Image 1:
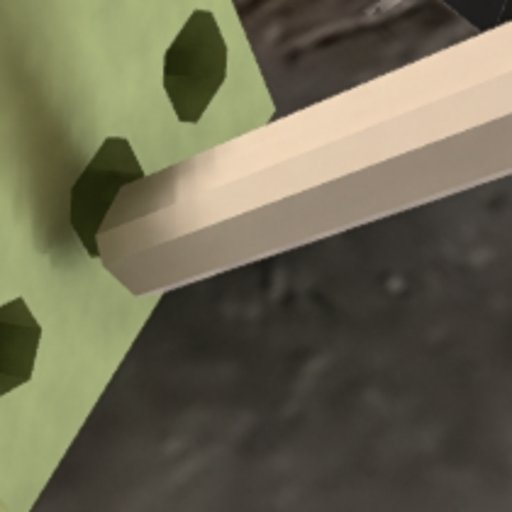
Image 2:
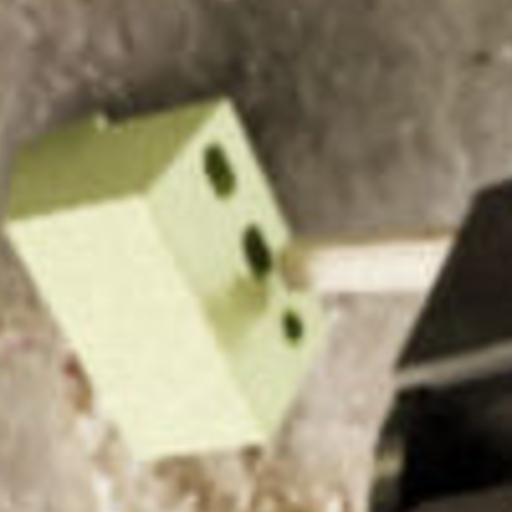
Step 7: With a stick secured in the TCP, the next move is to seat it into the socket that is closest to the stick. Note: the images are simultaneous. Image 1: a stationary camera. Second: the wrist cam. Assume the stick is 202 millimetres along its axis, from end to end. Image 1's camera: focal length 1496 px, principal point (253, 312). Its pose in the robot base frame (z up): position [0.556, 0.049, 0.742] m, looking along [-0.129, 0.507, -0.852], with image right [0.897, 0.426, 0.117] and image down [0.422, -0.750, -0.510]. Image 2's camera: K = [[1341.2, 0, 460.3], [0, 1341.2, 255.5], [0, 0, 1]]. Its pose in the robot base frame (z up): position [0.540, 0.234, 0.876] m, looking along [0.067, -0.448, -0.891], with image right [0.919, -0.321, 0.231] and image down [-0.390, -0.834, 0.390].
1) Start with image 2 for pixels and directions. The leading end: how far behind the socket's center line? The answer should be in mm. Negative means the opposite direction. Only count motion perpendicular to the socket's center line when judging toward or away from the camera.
2.1
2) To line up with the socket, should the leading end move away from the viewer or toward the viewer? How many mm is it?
toward, 2.1 mm
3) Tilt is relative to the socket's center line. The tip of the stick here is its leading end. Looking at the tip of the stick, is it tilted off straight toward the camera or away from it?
Away
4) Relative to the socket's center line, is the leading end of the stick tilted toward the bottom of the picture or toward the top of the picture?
up
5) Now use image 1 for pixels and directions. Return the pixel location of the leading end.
(139, 240)
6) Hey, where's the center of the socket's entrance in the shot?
(108, 197)
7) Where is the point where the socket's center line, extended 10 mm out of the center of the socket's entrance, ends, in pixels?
(193, 208)
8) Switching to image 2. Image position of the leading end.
(293, 266)
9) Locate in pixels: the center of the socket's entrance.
(257, 251)
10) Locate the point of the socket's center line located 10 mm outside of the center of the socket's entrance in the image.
(300, 243)
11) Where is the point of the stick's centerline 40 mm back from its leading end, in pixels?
(430, 257)
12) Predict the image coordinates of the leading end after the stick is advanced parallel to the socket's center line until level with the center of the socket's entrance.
(266, 271)
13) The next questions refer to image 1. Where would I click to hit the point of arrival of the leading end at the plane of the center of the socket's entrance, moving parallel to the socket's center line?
(83, 232)
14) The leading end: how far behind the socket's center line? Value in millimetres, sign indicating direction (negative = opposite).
-3.2
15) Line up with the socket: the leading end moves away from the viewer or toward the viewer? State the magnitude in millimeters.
away, 3.2 mm
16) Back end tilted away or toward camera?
toward
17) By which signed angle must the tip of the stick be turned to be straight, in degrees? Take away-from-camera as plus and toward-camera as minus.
-14°
